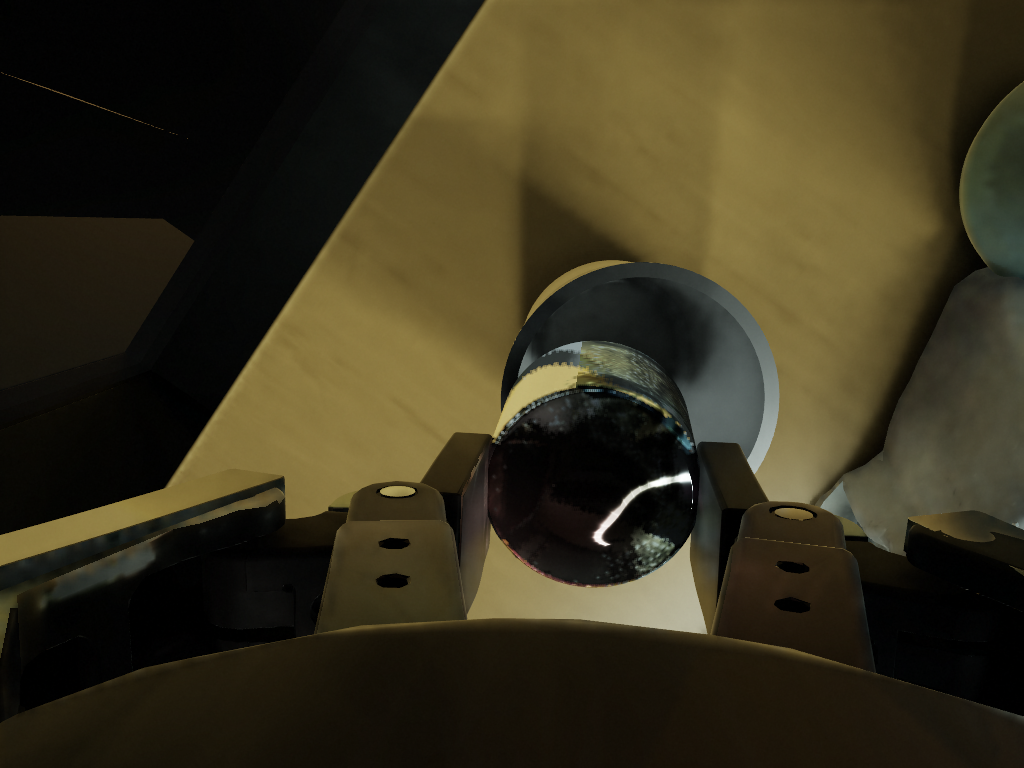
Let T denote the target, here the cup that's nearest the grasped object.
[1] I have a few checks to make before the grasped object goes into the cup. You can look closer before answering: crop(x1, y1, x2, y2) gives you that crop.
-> crop(320, 90, 920, 690)
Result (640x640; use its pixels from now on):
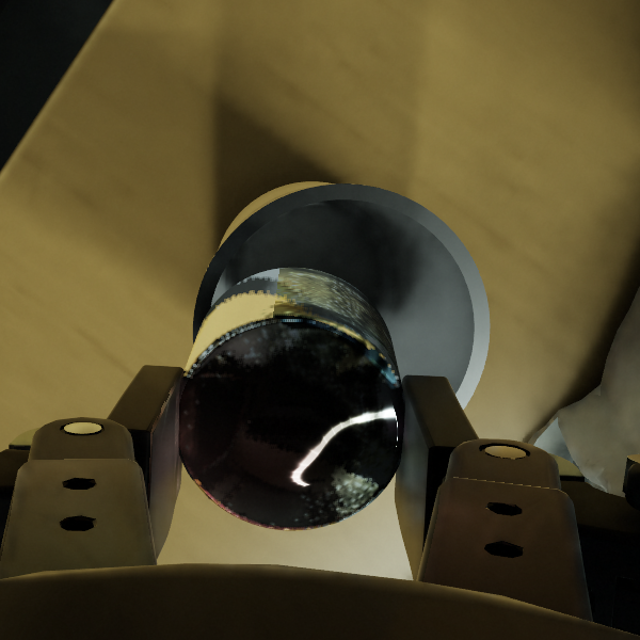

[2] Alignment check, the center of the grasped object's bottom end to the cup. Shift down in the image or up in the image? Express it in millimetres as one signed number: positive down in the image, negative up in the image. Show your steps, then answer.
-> Leading end at [293, 362], cup at [340, 332]
Gap along the axis ≈ 8.8 mm
Pushed straight in, it lands at [290, 352]
Its miss has a component of 20.3 px down in the image
Scale that way ≈ 5.0 px/mm
Offset = 20.3 / 5.0 = 4.1 mm
So: -4.1

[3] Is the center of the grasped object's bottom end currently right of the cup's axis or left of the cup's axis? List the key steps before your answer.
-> Leading end at [293, 362], cup at [340, 332]
Gap along the axis ≈ 8.8 mm
Pushed straight in, it lands at [290, 352]
Its miss has a component of 49.2 px left
Scale that way ≈ 5.12 px/mm
Offset = 49.2 / 5.12 = 9.6 mm
So: Left

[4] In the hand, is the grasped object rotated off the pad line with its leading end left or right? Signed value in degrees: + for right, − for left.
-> 0

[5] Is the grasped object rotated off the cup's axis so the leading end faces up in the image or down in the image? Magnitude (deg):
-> Up, 9°

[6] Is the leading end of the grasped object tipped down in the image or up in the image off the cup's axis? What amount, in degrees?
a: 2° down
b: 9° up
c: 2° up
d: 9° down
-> b
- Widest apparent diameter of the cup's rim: 266 px
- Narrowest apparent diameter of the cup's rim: 257 px
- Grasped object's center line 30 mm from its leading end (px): [289, 431]
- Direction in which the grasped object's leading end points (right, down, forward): [0.11, -0.32, 0.94]
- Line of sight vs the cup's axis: 13°
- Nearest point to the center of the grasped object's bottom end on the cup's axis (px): [345, 341]
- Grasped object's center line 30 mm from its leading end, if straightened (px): [303, 405]
